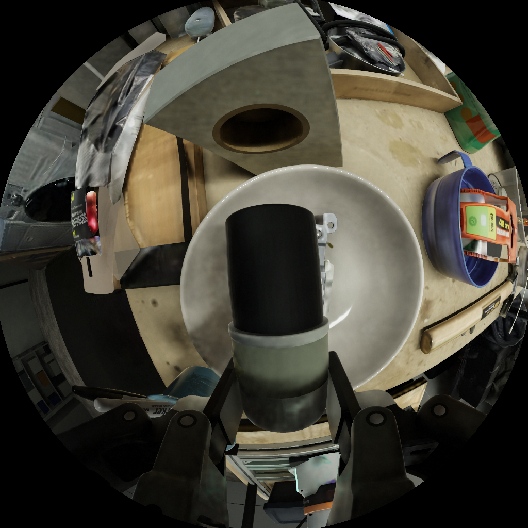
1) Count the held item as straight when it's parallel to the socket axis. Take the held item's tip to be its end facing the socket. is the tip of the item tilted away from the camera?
yes
